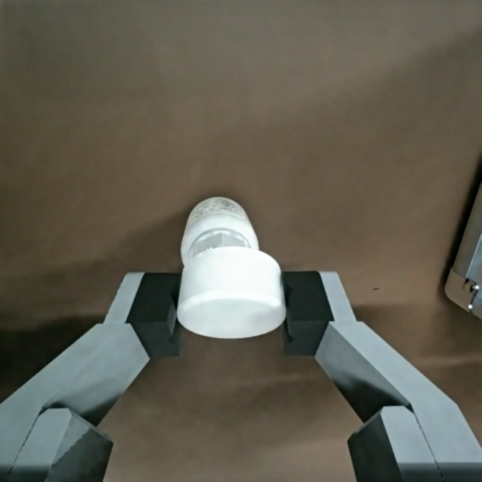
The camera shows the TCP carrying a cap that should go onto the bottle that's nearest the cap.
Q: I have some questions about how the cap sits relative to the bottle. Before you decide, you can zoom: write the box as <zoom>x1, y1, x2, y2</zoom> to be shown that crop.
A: <zoom>120, 160, 300, 340</zoom>
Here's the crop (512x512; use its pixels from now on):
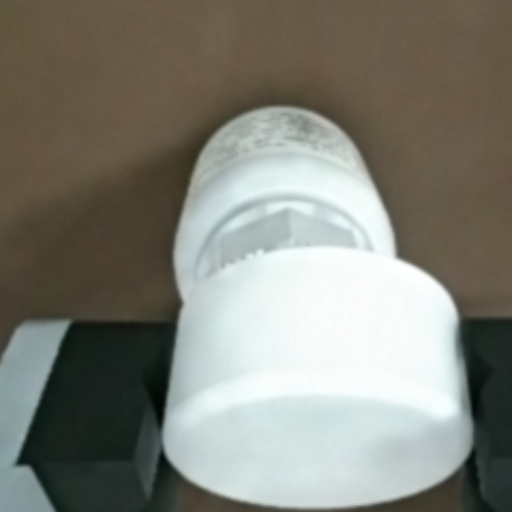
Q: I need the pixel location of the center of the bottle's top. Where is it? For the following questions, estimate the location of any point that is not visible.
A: (292,327)
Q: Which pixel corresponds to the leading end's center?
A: (319,329)
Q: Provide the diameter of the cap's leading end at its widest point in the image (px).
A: 278
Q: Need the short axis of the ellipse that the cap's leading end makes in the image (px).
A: 149
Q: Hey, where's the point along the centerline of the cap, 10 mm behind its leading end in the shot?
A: (319,416)
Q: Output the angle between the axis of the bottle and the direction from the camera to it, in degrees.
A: 30
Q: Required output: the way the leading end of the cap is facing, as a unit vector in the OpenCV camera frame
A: [-0.02, -0.77, 0.64]
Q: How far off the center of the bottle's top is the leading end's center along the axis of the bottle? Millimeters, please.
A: 11.7 mm
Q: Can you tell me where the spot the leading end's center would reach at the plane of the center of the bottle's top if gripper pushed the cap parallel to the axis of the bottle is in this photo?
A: (312,281)
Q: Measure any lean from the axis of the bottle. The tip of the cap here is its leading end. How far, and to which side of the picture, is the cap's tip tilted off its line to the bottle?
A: 6° to the right
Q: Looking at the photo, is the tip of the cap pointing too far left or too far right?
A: It's pointing too far right.
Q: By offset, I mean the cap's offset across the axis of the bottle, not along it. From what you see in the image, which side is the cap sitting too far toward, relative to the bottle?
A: The right
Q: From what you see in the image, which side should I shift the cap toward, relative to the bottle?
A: The left
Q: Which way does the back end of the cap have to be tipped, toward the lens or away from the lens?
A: Toward the lens
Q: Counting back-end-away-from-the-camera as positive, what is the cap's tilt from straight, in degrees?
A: 27 degrees
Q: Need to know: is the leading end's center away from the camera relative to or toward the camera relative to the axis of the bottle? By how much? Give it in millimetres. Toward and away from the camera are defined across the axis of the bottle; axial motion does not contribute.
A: 6.2 mm toward
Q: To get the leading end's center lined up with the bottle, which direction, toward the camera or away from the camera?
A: Away
